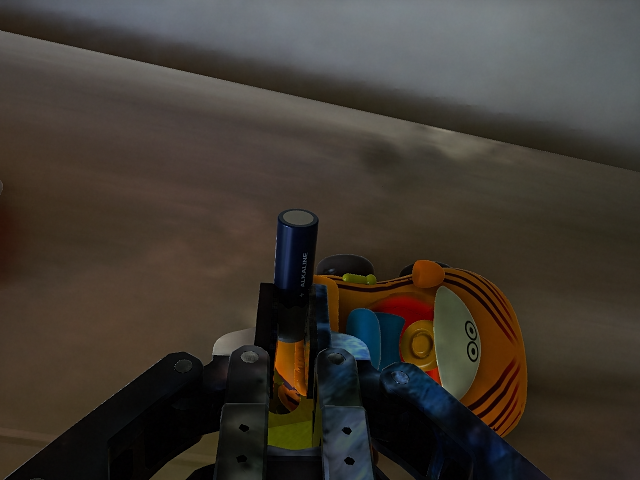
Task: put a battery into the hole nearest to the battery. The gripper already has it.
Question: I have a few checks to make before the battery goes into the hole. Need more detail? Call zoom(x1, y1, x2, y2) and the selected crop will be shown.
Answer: zoom(120, 170, 430, 480)
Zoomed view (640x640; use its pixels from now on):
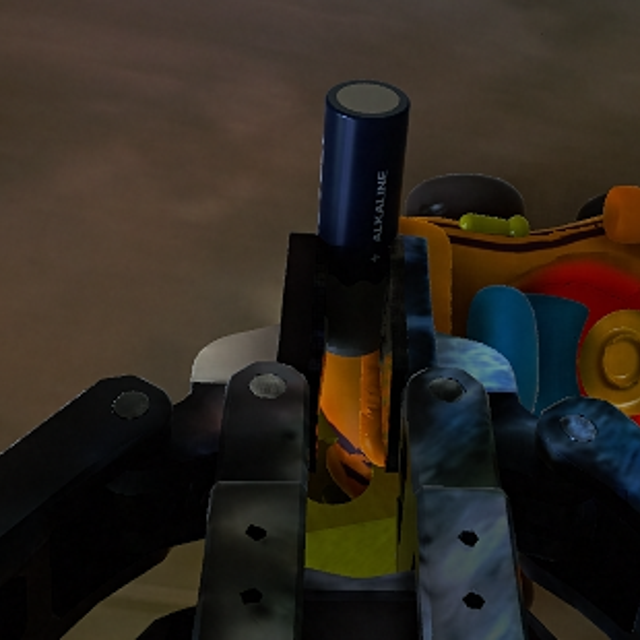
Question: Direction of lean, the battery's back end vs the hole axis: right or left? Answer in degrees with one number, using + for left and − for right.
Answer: -1
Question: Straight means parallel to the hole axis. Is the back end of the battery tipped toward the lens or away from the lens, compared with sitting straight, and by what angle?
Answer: Away from the lens, 8°
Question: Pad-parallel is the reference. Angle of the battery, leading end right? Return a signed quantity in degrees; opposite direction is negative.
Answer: 0
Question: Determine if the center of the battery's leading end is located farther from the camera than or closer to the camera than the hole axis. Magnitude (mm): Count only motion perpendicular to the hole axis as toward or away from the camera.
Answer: farther, 10.3 mm
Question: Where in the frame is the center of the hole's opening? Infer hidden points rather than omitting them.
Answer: (332, 470)
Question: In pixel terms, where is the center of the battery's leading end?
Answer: (349, 338)
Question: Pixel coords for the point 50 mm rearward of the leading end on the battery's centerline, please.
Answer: (368, 100)
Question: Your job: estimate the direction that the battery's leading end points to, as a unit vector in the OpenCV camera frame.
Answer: [-0.09, 0.86, 0.50]
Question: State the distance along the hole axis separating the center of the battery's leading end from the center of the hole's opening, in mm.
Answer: 25.8 mm
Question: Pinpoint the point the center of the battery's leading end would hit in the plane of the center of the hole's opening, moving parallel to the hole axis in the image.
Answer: (344, 427)
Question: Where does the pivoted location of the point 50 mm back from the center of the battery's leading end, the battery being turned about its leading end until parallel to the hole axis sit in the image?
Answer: (360, 123)
